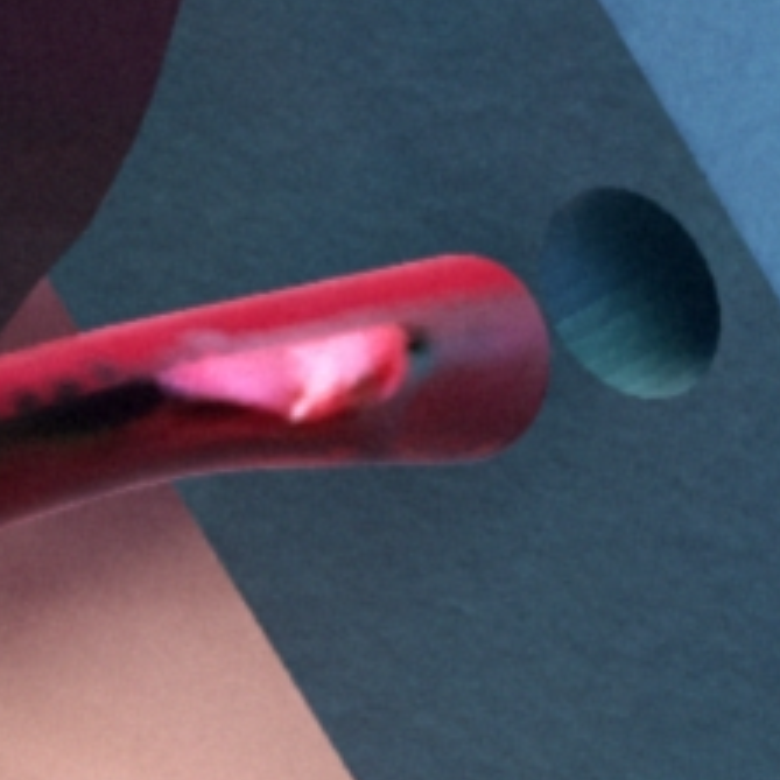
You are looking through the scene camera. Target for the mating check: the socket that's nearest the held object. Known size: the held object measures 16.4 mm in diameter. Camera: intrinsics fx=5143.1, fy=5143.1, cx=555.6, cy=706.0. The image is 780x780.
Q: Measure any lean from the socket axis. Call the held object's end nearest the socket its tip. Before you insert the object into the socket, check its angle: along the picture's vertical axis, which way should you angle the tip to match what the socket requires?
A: Up
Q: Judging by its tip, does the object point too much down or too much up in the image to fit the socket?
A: down
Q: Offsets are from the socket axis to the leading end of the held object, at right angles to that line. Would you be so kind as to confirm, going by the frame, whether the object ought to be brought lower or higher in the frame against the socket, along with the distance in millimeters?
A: Lower, 2.1 mm
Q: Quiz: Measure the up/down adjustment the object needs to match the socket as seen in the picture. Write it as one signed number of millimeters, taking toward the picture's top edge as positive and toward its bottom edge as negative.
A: -2.1 mm
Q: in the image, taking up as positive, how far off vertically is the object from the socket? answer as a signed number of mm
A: +2.1 mm
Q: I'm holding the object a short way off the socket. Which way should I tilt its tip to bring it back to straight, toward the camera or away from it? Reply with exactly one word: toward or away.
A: toward
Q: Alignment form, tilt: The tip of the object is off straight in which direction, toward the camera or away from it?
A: The tip is off straight by 19° away from the camera.
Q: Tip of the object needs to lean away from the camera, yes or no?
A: No
